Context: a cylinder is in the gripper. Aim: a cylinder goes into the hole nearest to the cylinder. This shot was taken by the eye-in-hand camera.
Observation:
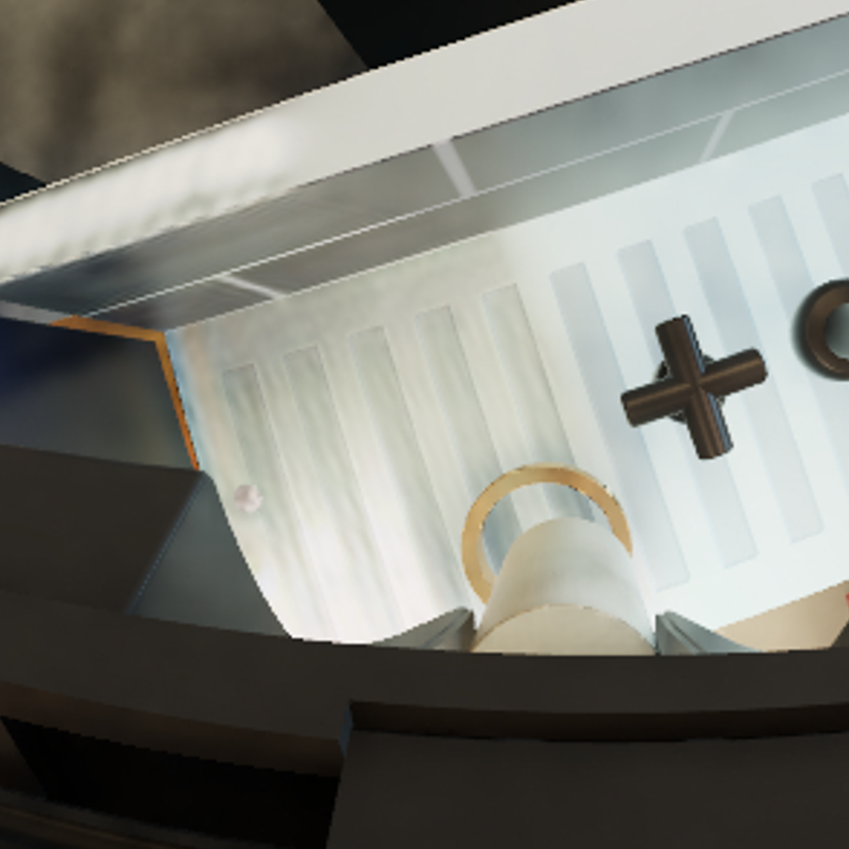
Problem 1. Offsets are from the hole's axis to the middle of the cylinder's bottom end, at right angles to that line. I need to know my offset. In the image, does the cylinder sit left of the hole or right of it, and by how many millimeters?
Right of it, 5 mm

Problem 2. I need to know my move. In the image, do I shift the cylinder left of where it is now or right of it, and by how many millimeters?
Left of it, 5 mm

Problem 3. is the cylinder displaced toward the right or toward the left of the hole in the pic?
toward the right

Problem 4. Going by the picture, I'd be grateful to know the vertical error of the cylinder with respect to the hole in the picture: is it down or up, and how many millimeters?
Down, 5 mm

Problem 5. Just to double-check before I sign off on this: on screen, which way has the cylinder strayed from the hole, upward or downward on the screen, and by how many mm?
Downward, 5 mm

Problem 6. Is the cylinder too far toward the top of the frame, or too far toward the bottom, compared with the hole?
Too far toward the bottom
